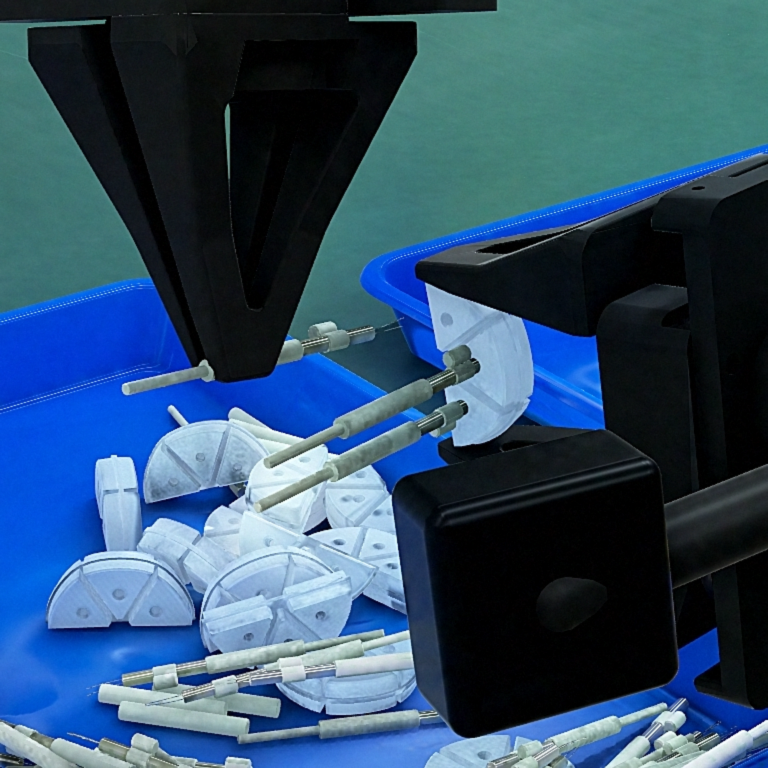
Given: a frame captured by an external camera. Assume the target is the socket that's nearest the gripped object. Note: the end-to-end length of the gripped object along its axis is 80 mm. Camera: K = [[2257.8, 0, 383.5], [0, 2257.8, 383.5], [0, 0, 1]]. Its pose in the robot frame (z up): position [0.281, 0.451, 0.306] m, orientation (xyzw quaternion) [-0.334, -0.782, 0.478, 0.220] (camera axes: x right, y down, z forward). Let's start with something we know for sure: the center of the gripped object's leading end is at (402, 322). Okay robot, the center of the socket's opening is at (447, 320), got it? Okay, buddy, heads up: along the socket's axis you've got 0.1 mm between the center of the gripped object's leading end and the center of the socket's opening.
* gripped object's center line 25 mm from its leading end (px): (323, 340)
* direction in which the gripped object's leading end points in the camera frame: [0.69, -0.18, 0.70]
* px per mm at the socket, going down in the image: 4.6
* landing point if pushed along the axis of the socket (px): (403, 321)

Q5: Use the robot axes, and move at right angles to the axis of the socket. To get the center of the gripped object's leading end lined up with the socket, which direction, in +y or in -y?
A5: +y

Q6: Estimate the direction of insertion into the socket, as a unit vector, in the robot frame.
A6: [-1.00, 0.00, 0.00]

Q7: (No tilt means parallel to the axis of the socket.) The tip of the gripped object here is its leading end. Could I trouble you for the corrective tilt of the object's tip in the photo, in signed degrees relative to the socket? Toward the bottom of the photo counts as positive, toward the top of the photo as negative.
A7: -7.2°

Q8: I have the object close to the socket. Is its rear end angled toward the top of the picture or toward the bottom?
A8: Top

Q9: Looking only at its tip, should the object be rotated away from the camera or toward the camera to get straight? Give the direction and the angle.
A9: Toward the camera, 3.1°

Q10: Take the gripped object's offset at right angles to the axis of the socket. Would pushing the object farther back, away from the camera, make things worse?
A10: Yes

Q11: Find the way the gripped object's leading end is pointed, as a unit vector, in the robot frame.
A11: [-0.99, 0.03, -0.14]
